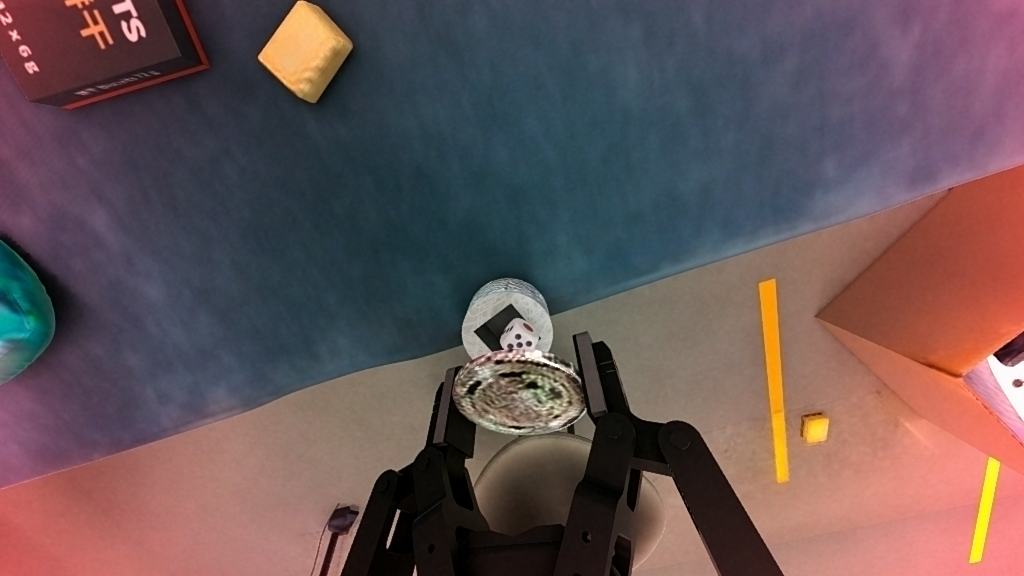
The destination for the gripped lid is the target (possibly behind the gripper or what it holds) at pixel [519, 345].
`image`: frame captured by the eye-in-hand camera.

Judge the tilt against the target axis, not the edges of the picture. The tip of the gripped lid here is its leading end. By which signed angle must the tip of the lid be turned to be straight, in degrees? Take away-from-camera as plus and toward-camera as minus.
+19.5°
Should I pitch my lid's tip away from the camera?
Yes.
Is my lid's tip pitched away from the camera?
No.
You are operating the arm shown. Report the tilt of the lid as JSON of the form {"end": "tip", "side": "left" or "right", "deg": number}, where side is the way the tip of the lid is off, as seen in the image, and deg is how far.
{"end": "tip", "side": "right", "deg": 2.3}
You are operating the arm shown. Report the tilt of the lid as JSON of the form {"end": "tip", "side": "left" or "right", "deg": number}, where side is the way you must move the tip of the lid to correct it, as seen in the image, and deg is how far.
{"end": "tip", "side": "left", "deg": 2.3}
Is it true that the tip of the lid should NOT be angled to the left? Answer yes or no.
no
